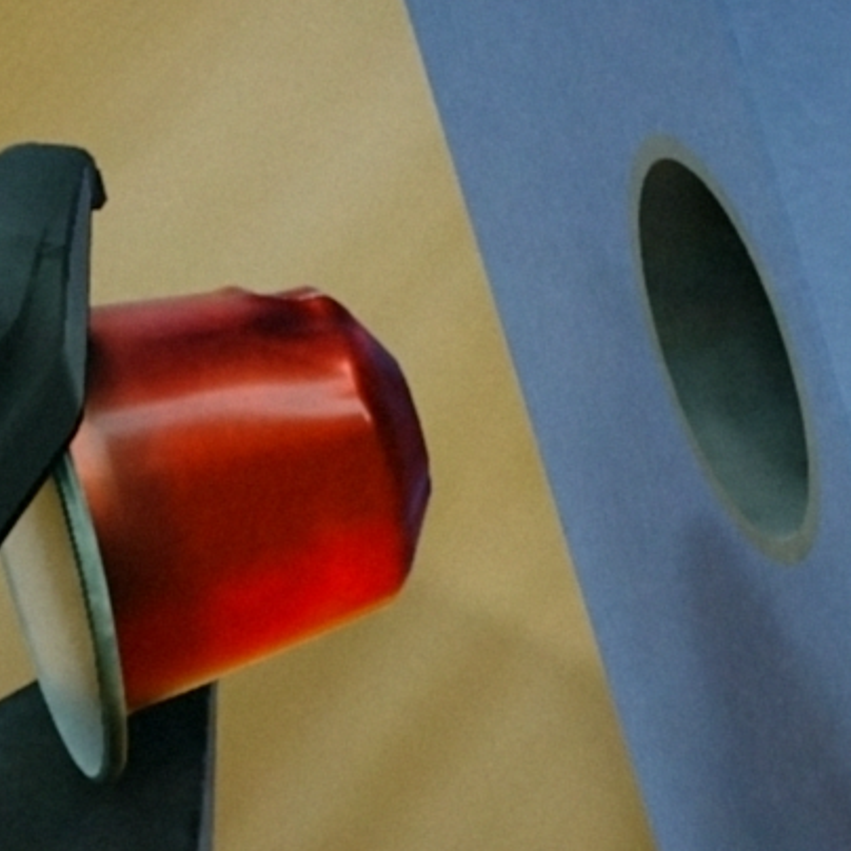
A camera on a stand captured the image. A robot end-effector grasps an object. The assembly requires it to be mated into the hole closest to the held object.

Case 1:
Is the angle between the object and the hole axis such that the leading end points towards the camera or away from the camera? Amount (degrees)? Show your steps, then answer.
Leading end at [407, 429]
20 mm back along its center line: [131, 500]
If it were straight, that would be at [141, 518]
The difference has a component of 5.2 px away from the camera
At about 3.35 px/mm, that's 5.2 / 3.35 = 1.6 mm
Its tail end leans asin(1.6 / 20) = 5° that way, so its leading end points towards the camera
Final answer: 5 deg towards
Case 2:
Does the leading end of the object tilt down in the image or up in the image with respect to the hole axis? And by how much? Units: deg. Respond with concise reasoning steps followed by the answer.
Leading end at [407, 429]
20 mm back along its center line: [131, 500]
If it were straight, that would be at [141, 518]
The difference has a component of 20.7 px up in the image
At about 14.53 px/mm, that's 20.7 / 14.53 = 1.4 mm
Its tail end leans asin(1.4 / 20) = 4° that way, so its leading end points down in the image
Final answer: 4 deg down
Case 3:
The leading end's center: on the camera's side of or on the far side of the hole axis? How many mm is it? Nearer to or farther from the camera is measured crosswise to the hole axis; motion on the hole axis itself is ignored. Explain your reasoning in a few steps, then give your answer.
Leading end at [407, 429], hole at [722, 349]
Gap along the axis ≈ 19.6 mm
Pushed straight in, it lands at [664, 343]
Its miss has a component of 52.6 px away from the camera
Scale that way ≈ 4.26 px/mm
Offset = 52.6 / 4.26 = 12.3 mm
Final answer: 12.3 mm to the far side
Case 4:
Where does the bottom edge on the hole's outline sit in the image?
[786, 540]
